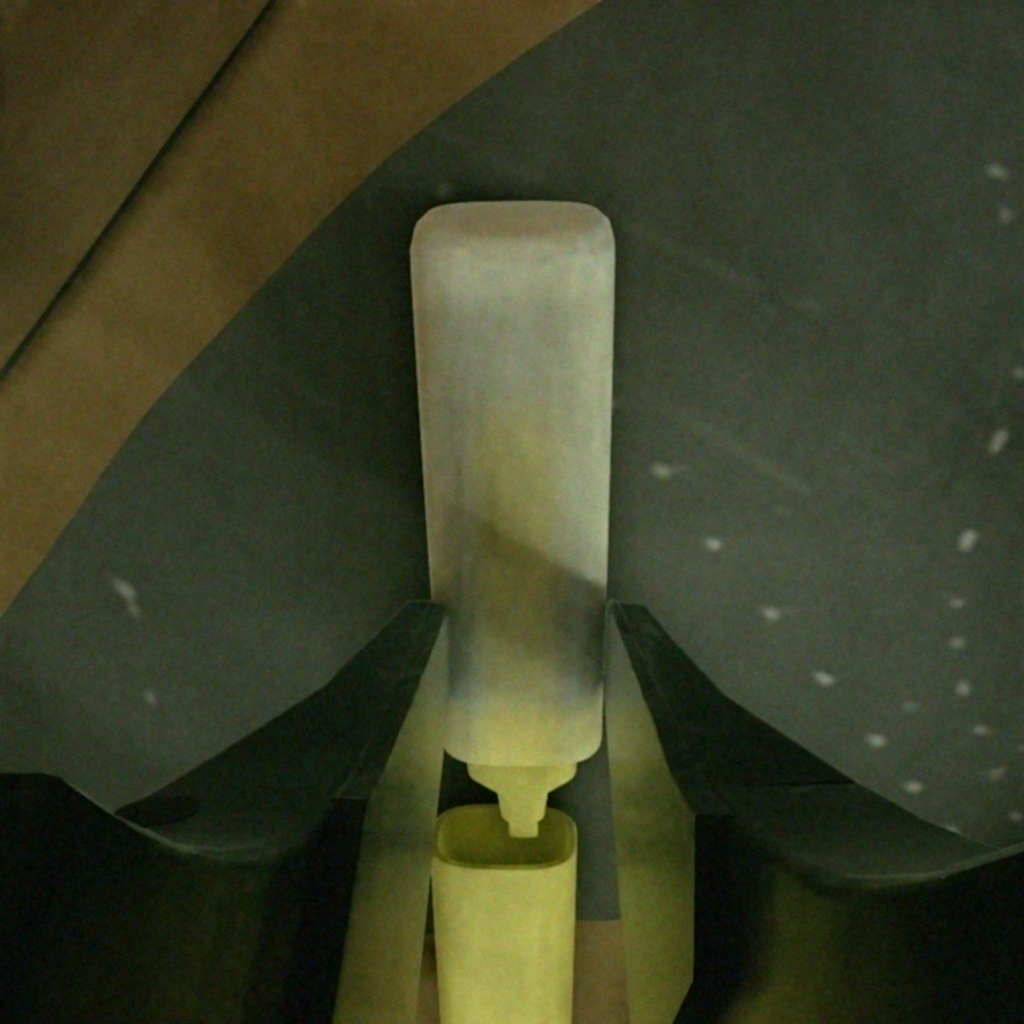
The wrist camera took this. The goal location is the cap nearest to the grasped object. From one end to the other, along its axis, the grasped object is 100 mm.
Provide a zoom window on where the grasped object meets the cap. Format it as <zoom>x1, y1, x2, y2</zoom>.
<zoom>420, 620, 750, 950</zoom>
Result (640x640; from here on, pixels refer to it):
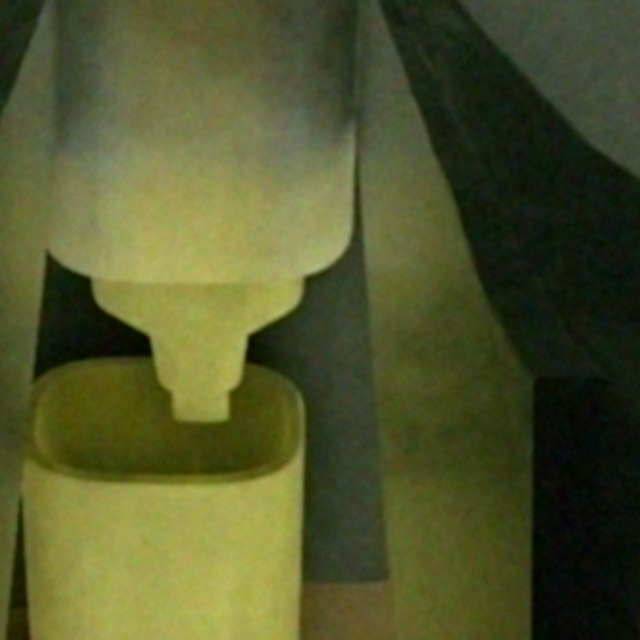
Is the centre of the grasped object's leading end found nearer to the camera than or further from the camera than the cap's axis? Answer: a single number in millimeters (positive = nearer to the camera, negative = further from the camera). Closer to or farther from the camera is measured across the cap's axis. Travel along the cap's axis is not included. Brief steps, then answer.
Leading end at (200, 415), cap at (162, 418)
Gap along the axis ≈ 2.3 mm
Pushed straight in, it lands at (200, 438)
Its miss has a component of 20.1 px nearer to the camera
Scale that way ≈ 8.24 px/mm
Offset = 20.1 / 8.24 = 2.4 mm
So: 2.4
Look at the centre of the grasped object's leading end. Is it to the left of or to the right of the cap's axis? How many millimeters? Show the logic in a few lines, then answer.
Leading end at (200, 415), cap at (162, 418)
Gap along the axis ≈ 2.3 mm
Pushed straight in, it lands at (200, 438)
Its miss has a component of 38.3 px to the right
Scale that way ≈ 12.02 px/mm
Offset = 38.3 / 12.02 = 3.2 mm
So: 3.2 mm right
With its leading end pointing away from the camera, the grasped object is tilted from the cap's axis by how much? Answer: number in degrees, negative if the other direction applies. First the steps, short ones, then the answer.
Leading end at (200, 415)
30 mm back along its center line: (195, 140)
If it were straight, that would be at (198, 105)
The difference has a component of 31.1 px nearer to the camera
At about 7.35 px/mm, that's 31.1 / 7.35 = 4.2 mm
Its back end leans asin(4.2 / 30) = 8° that way, so its leading end points further from the camera
So: 8
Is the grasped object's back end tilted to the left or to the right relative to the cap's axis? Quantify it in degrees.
1° left
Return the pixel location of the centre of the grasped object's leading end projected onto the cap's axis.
(161, 396)
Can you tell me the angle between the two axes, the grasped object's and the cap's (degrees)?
8
